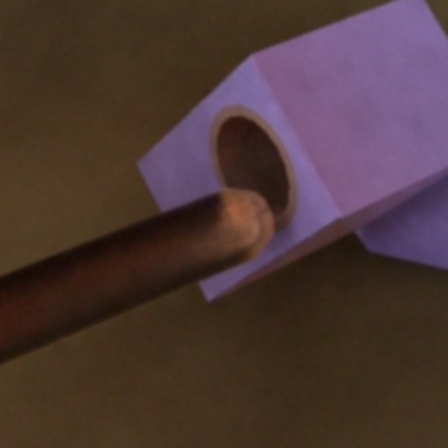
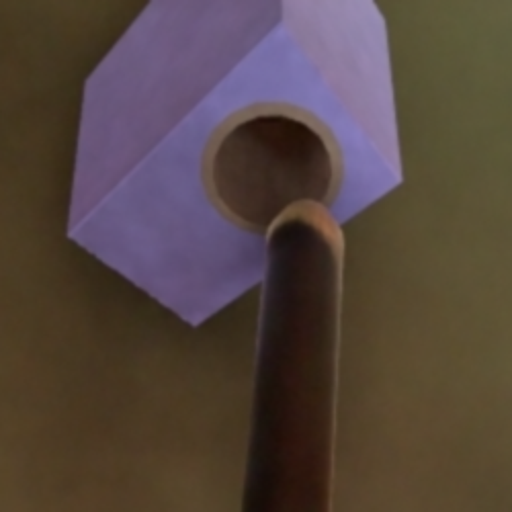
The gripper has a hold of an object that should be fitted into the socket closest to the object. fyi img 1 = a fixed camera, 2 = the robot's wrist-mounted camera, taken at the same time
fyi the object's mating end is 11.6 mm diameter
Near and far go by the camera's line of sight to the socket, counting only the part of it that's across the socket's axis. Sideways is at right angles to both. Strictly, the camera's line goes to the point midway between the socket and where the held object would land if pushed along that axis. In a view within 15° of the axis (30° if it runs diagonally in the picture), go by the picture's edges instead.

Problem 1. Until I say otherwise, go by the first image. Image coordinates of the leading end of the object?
(259, 215)
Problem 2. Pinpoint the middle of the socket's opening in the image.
(251, 168)
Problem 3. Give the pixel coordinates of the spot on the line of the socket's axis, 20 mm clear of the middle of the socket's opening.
(149, 212)
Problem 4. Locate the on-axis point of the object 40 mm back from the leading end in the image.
(28, 309)
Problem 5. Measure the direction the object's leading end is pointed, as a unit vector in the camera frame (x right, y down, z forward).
[0.86, -0.26, 0.44]
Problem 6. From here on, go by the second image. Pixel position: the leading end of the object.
(306, 221)
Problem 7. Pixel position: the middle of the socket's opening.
(272, 175)
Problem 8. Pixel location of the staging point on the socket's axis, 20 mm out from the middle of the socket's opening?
(274, 282)
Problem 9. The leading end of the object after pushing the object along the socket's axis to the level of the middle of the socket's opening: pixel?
(305, 205)
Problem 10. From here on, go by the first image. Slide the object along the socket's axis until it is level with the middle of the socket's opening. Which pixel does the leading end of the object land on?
(275, 207)
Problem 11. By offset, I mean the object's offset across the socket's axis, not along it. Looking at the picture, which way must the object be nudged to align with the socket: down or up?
Up
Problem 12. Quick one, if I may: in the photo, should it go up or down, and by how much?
Up, 7 mm
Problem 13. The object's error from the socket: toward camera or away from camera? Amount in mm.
Toward camera, 1 mm.
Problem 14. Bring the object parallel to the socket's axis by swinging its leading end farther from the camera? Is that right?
Yes
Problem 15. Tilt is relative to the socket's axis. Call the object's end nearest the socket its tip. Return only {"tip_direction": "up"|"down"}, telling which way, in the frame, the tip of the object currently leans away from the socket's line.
{"tip_direction": "down"}
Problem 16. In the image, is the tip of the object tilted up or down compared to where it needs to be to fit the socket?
down
